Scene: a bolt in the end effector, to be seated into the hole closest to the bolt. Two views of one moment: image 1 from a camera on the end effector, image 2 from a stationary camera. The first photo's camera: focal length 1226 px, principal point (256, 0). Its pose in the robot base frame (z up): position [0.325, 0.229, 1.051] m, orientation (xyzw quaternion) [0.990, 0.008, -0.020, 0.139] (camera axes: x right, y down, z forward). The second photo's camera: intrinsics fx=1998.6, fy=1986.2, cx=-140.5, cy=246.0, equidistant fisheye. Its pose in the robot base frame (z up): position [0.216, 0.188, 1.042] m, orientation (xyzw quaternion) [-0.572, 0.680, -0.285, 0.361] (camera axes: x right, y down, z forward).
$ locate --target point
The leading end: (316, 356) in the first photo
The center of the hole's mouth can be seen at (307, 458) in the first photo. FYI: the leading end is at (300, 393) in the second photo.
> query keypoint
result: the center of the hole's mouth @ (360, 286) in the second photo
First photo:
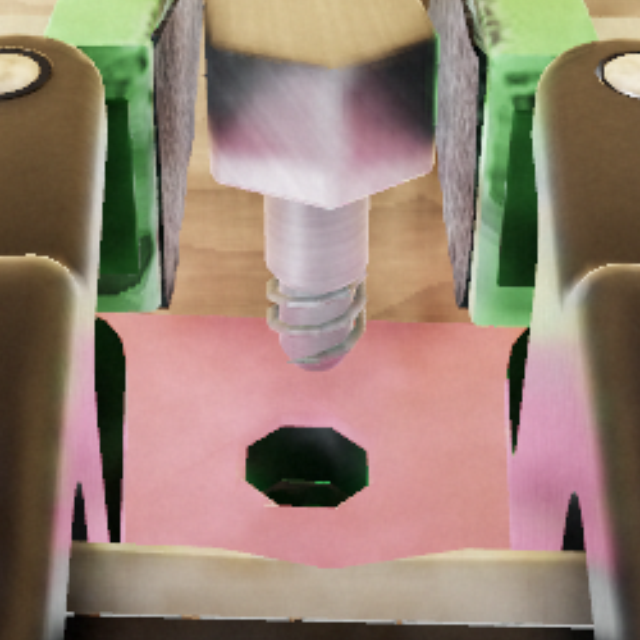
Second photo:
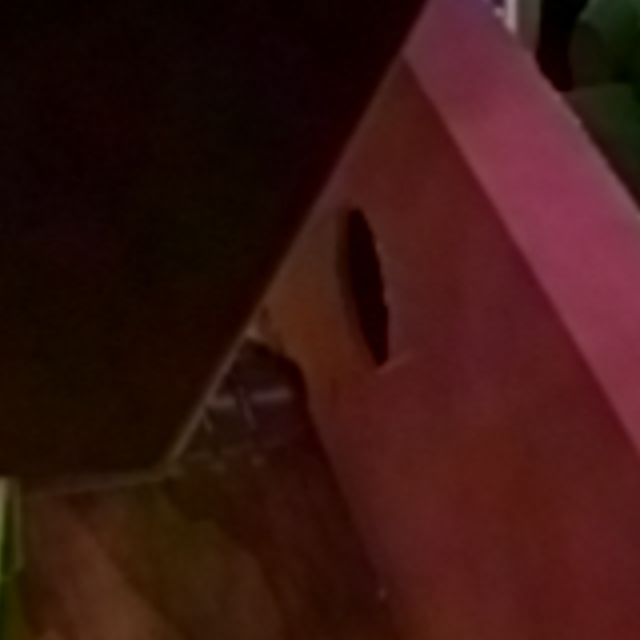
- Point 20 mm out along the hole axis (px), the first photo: (312, 267)
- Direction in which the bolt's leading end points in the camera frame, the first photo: [0.01, 0.93, 0.36]
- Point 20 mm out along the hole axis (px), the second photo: (89, 331)
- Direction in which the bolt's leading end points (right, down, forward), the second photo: [0.99, -0.12, 0.05]
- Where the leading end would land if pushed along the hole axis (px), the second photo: (355, 384)
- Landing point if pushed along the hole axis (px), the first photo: (315, 393)
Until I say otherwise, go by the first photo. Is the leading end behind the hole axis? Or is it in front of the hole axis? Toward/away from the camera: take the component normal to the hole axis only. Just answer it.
Behind
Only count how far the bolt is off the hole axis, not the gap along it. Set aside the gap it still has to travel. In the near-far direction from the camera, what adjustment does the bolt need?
Move it nearer the camera.
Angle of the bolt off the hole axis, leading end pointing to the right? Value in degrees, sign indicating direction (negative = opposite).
1
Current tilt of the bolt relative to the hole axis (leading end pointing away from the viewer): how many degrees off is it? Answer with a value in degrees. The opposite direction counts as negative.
3
